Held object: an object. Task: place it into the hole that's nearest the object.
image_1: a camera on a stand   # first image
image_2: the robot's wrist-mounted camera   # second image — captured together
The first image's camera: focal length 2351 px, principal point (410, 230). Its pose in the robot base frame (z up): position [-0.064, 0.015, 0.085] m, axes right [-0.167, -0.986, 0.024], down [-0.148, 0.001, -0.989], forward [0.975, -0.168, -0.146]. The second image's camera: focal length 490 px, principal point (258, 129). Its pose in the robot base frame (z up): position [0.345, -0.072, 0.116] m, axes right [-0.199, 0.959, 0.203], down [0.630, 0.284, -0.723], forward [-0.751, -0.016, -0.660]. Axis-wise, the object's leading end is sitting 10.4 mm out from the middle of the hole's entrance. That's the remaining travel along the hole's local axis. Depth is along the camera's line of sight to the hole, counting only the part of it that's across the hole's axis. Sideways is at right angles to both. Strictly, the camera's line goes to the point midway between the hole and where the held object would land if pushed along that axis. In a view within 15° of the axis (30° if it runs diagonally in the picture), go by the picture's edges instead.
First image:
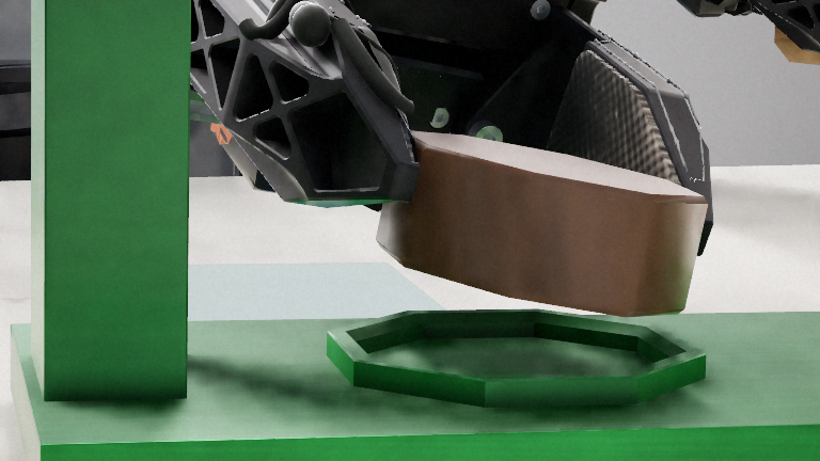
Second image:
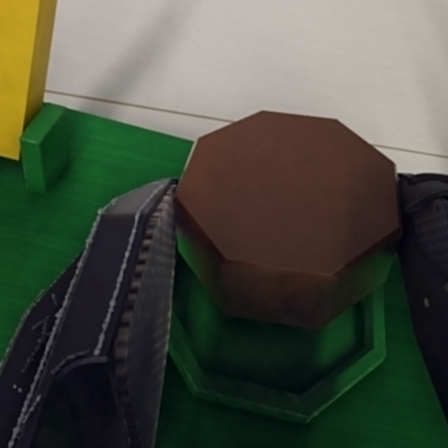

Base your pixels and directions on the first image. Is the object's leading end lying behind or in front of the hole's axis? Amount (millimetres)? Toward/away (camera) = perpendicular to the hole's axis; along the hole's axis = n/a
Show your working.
The first image: bottom at (527, 280), hole at (513, 341)
The second image: bottom at (284, 234), hole at (272, 279)
Let g be the gap along the axis, d the offset away from the first image's camera, and s the offset to the right in the first image
s ≈ 1.7 mm
In the first image it looks 9.2 mm out along the axis: 0.98 g + 0.19 d = 9.2
In the second image it looks 10.2 mm out along the axis: 0.55 g - 0.84 d + 0.04 s = 10.2
Solving: g = 10.4 mm, d = -5.2 mm
So: 5.2 mm in front
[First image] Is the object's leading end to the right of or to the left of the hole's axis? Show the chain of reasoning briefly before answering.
Bottom at (527, 280), hole at (513, 341)
Gap along the axis ≈ 10.4 mm
Pushed straight in, it lands at (525, 348)
Its miss has a component of 11.3 px to the right
Scale that way ≈ 6.61 px/mm
Offset = 11.3 / 6.61 = 1.7 mm
So: right
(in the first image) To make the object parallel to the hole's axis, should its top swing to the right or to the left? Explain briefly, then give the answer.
Bottom at (527, 280)
10 mm back along its center line: (541, 215)
If it were straight, that would be at (529, 214)
The difference has a component of 11.8 px to the right
At about 6.71 px/mm, that's 11.8 / 6.71 = 1.8 mm
Its top leans asin(1.8 / 10) = 10° that way, so its bottom points to the left
So: left
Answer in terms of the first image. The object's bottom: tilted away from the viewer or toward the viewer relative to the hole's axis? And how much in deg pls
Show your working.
Bottom at (527, 280)
10 mm back along its center line: (541, 215)
If it were straight, that would be at (529, 214)
The difference has a component of 0.3 px away from the viewer
At about 0.93 px/mm, that's 0.3 / 0.93 = 0.3 mm
Its top leans asin(0.3 / 10) = 2° that way, so its bottom points toward the viewer
So: 2° toward
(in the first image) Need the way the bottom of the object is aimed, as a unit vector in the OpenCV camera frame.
[-0.20, 0.97, 0.12]
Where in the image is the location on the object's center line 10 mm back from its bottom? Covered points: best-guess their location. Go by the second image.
(287, 204)
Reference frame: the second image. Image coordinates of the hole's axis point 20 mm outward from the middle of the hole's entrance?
(293, 228)
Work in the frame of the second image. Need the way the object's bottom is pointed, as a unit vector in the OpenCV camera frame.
[-0.03, 0.77, 0.64]
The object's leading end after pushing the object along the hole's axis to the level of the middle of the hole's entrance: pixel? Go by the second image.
(274, 259)
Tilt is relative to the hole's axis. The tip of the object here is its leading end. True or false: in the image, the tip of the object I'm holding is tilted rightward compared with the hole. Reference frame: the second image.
True
